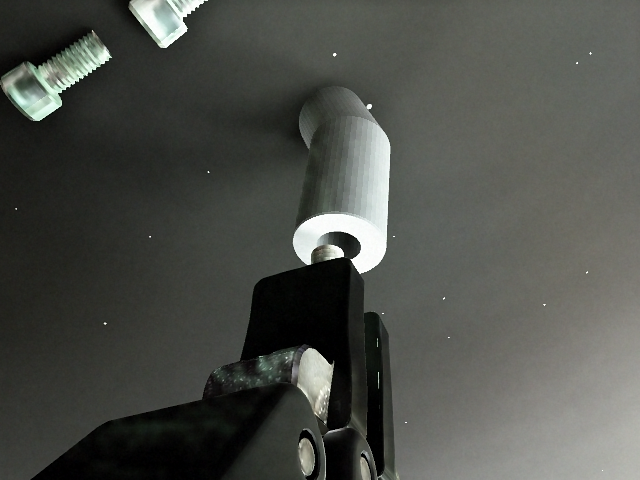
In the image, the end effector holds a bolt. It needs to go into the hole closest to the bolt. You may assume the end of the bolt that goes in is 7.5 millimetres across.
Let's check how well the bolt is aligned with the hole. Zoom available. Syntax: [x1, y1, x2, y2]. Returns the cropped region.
[280, 200, 390, 310]
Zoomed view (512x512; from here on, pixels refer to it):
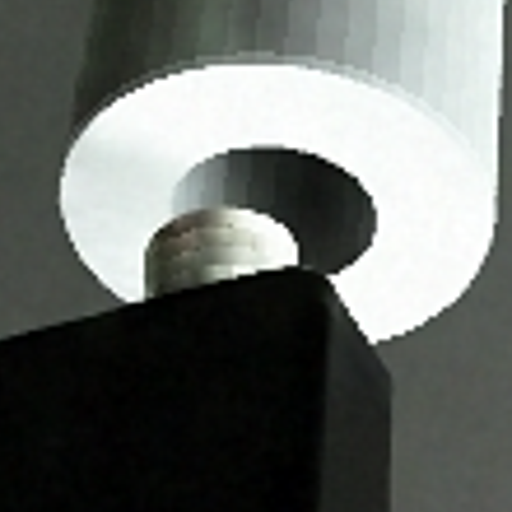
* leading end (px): (221, 260)
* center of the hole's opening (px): (273, 216)
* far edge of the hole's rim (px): (264, 283)
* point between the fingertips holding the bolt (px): (201, 475)
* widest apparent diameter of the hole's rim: 210 px
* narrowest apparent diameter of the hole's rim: 138 px
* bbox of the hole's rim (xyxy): [169, 144, 378, 284]
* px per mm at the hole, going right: 19.8
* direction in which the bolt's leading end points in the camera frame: [0.00, -0.72, 0.70]
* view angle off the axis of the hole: 49 deg
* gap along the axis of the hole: 5 mm
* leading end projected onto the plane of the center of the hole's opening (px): (230, 185)
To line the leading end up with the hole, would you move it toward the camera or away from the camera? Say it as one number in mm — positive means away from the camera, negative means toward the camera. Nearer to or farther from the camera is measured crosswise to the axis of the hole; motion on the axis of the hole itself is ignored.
2
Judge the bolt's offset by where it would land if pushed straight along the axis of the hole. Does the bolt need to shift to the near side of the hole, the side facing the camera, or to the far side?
far
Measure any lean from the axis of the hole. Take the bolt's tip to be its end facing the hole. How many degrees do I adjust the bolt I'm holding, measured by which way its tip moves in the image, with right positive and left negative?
6°
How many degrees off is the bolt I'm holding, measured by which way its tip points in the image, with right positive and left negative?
-6°
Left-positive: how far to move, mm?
-2 mm
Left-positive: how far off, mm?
2 mm
